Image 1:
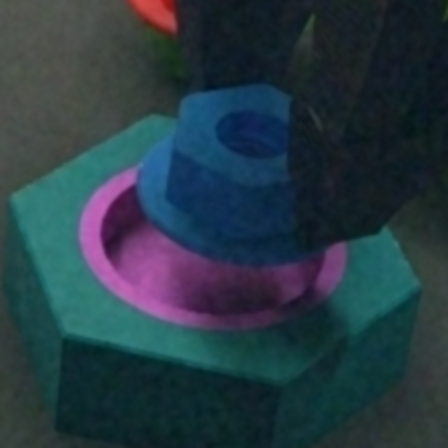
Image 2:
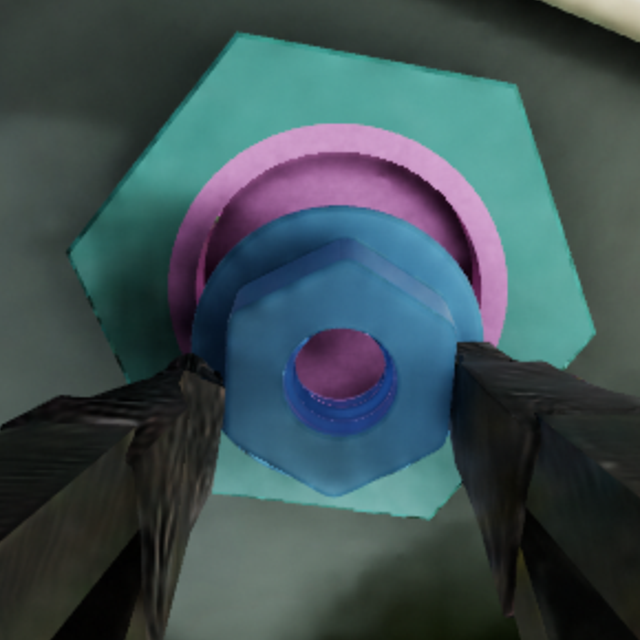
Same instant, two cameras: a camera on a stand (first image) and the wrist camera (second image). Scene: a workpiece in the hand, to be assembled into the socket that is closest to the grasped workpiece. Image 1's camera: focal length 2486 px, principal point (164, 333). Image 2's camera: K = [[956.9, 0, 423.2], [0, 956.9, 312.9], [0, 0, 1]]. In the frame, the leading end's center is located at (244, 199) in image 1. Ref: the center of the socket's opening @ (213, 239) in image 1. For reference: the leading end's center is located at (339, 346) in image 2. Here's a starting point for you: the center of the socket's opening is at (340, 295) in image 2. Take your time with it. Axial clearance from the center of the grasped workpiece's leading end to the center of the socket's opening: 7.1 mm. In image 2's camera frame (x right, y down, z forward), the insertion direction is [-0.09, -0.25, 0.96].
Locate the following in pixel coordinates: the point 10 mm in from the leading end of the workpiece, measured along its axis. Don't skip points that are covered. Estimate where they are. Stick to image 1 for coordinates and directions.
(252, 148)

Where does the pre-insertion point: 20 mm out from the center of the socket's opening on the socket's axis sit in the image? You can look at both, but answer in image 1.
(226, 140)

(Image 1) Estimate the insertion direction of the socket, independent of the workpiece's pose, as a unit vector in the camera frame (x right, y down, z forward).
[-0.09, 0.74, 0.67]

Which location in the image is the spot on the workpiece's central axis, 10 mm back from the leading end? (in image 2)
(340, 374)

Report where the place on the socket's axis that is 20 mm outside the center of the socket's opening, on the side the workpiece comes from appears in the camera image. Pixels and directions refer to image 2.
(342, 339)

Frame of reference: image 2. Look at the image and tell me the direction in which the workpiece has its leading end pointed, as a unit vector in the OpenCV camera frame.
[-0.09, -0.27, 0.96]

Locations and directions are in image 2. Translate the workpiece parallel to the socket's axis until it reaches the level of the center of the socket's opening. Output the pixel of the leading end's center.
(339, 330)

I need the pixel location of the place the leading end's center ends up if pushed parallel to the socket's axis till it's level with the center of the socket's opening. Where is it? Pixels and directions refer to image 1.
(239, 233)

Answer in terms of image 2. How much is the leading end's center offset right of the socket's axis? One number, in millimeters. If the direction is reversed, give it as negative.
-0.3

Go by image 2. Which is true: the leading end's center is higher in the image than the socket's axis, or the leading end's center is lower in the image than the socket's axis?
Lower

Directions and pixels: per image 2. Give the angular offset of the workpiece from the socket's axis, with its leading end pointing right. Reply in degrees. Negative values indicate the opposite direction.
0
